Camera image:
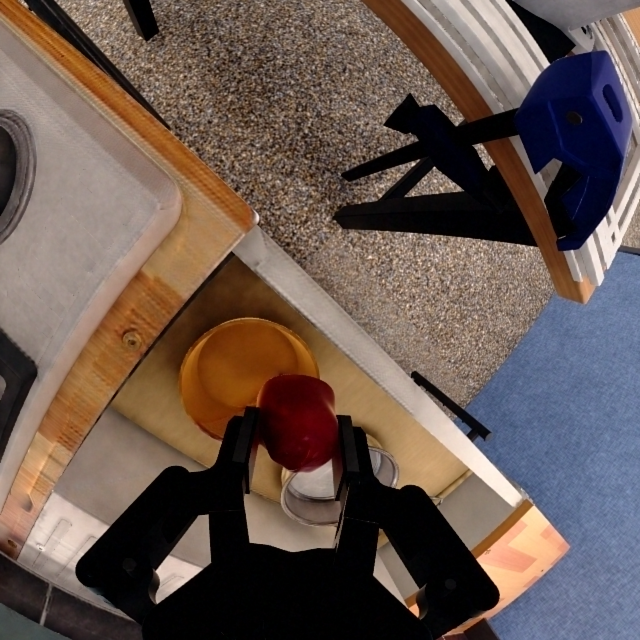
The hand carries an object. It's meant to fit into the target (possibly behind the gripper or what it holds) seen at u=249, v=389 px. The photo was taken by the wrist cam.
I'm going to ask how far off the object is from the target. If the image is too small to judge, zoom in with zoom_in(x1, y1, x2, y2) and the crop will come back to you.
zoom_in(160, 170, 530, 540)
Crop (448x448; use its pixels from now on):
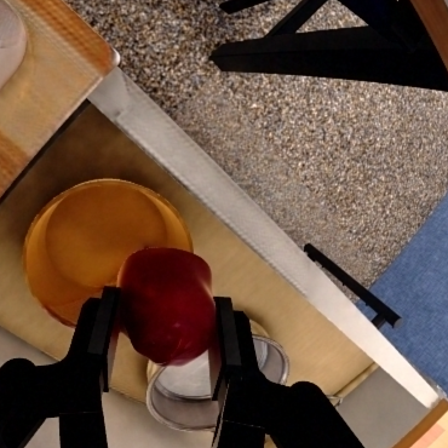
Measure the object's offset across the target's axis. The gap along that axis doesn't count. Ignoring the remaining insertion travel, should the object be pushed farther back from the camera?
No.
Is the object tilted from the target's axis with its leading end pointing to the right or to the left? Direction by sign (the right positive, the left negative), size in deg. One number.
+7
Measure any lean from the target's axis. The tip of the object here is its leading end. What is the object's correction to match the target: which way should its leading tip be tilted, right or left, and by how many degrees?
Left, 7 degrees
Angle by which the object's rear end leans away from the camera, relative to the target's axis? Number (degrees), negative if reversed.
+9
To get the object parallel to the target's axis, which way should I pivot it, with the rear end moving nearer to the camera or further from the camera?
nearer
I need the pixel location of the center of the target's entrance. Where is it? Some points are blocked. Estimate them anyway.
(108, 265)
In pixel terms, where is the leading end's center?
(163, 282)
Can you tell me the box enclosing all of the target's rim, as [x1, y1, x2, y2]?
[26, 185, 189, 330]
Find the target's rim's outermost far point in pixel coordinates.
(128, 329)
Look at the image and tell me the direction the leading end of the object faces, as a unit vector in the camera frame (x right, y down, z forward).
[-0.16, -0.44, 0.88]
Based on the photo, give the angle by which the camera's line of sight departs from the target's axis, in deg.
28
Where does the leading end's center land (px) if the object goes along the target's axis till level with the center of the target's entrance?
(156, 263)
